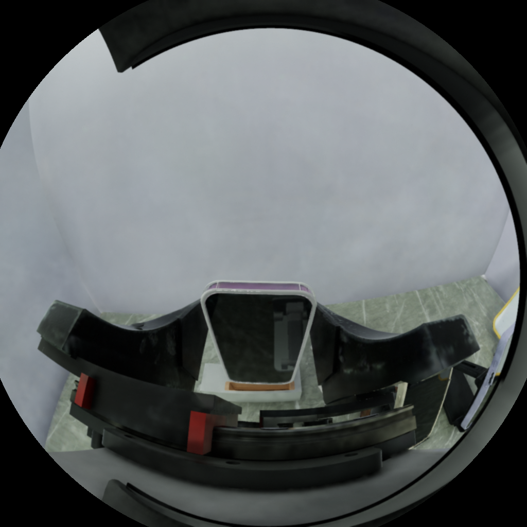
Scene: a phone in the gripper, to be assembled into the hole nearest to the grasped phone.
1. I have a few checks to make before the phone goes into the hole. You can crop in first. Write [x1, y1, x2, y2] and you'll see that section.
[180, 270, 320, 410]
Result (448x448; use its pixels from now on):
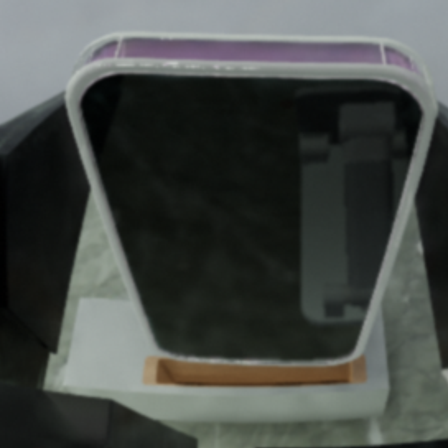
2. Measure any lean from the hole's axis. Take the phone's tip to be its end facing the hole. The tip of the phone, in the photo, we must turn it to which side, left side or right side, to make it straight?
right
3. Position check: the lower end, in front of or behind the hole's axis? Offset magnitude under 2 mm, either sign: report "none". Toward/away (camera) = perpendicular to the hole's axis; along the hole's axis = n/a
none
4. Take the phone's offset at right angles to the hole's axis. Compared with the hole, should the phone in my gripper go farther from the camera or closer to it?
It should go closer to the camera.
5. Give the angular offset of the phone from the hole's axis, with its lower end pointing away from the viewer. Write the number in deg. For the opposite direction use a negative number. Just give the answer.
1
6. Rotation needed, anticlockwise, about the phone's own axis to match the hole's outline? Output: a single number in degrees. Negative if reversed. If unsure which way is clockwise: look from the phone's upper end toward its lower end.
1
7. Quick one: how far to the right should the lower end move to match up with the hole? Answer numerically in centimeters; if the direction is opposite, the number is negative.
-0.33
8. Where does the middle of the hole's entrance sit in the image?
(253, 372)
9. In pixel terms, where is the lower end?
(256, 353)
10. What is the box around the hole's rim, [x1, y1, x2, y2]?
[155, 355, 353, 383]
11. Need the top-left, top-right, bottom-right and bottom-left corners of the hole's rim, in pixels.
(158, 358), (351, 355), (353, 381), (155, 383)
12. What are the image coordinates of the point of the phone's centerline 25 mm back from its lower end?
(255, 328)
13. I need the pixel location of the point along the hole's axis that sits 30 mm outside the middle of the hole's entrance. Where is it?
(244, 345)
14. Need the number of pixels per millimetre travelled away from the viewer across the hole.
2.3
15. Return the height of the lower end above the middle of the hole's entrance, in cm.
1.59 cm
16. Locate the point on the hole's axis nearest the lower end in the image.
(248, 358)
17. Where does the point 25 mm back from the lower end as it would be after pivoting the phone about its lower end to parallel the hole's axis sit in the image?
(248, 328)
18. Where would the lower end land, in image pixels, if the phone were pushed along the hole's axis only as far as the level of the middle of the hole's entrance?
(260, 367)
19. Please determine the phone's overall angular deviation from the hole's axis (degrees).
5°
